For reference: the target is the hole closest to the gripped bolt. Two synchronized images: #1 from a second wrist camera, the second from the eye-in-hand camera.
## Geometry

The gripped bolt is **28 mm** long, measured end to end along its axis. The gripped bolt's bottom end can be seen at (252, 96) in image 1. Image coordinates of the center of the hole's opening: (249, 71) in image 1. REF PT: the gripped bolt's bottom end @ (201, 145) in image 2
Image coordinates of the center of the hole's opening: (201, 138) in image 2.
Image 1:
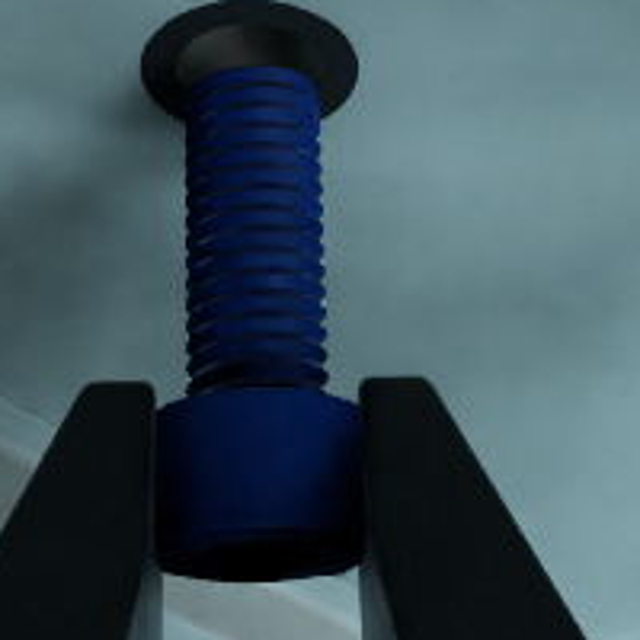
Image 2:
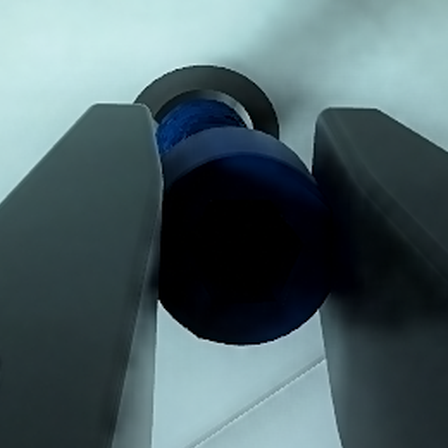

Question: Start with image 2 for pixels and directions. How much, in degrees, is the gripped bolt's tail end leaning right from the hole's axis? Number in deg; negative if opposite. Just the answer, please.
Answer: 2

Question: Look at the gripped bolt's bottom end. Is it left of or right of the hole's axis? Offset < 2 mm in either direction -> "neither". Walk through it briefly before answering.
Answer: Leading end at (201, 145), hole at (201, 138)
Gap along the axis ≈ 1.7 mm
Pushed straight in, it lands at (199, 136)
Its miss has a component of 1.1 px left
Scale that way ≈ 11.97 px/mm
Offset = 1.1 / 11.97 = 0.1 mm
So: neither

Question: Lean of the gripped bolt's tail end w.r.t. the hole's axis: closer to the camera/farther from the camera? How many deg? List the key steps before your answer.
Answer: If it were straight, the gripped bolt would be seen about 26° from end-on
It's seen about 14° from end-on
Its tail end leans 26 - 14 = 12° closer to the camera, so its leading end points farther from the camera
So: 12° closer

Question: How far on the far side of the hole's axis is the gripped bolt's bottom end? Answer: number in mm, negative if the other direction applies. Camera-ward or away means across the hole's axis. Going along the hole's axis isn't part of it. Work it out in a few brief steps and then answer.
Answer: Image 2: leading end at (201, 145), hole at (201, 138)
Image 1: leading end at (252, 96), hole at (249, 71)
Let g be the gap along the axis, d the offset away from image 2's camera, and s the offset to the right in image 2
s ≈ -0.1 mm
In image 2 it looks 0.6 mm out along the axis: 0.44 g + 0.9 d = 0.6
In image 1 it looks 1.5 mm out along the axis: 0.78 g - 0.61 d + 0.15 s = 1.5
Solving: g = 1.8 mm, d = -0.2 mm
So: -0.2
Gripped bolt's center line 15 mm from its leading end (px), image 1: (256, 331)
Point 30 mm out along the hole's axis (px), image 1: (252, 514)
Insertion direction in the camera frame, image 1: [-0.05, -0.84, 0.54]
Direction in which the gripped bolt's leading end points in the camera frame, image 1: [-0.05, -0.94, 0.34]
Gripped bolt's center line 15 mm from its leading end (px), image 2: (221, 194)
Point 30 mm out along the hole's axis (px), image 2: (245, 343)
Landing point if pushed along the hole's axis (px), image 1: (252, 73)

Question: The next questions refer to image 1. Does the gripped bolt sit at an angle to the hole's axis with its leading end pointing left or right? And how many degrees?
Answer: 1° left

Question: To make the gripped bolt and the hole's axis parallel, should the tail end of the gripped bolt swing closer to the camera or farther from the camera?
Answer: Closer

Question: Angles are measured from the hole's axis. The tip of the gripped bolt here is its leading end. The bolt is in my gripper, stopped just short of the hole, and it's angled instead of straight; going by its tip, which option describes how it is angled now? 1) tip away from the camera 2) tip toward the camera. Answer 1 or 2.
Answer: 2
